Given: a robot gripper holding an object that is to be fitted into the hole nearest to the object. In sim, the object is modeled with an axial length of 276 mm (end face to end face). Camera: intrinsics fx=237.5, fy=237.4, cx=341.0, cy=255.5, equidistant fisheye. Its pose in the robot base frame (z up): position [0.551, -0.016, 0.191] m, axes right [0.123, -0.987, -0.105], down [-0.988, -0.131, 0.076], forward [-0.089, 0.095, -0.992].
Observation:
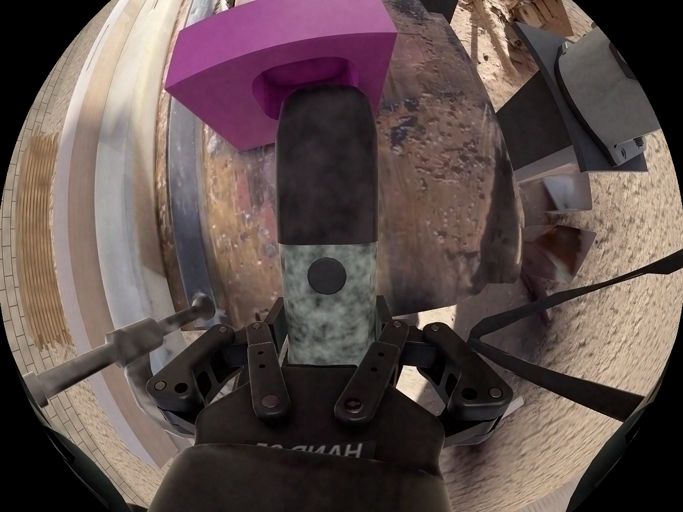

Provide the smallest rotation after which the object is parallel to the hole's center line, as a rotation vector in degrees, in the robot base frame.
[-2, 8, 9]
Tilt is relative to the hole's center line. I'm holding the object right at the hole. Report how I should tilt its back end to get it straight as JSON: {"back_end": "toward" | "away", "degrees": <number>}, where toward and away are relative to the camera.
{"back_end": "toward", "degrees": 9}
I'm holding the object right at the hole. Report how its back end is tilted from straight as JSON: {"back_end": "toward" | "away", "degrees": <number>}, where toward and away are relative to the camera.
{"back_end": "away", "degrees": 9}
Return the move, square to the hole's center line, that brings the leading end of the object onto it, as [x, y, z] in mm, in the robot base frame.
[-3.0, 10.3, 4.3]
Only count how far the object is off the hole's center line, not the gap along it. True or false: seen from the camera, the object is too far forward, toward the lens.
False
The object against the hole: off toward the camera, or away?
away
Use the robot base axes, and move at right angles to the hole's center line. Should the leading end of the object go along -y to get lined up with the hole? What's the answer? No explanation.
no
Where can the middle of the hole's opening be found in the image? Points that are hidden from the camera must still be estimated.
(307, 93)
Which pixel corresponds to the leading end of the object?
(327, 100)
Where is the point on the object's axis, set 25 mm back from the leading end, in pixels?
(327, 136)
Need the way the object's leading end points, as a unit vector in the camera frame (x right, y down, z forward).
[-0.01, -0.98, -0.22]
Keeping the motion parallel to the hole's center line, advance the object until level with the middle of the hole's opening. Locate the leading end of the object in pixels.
(325, 92)
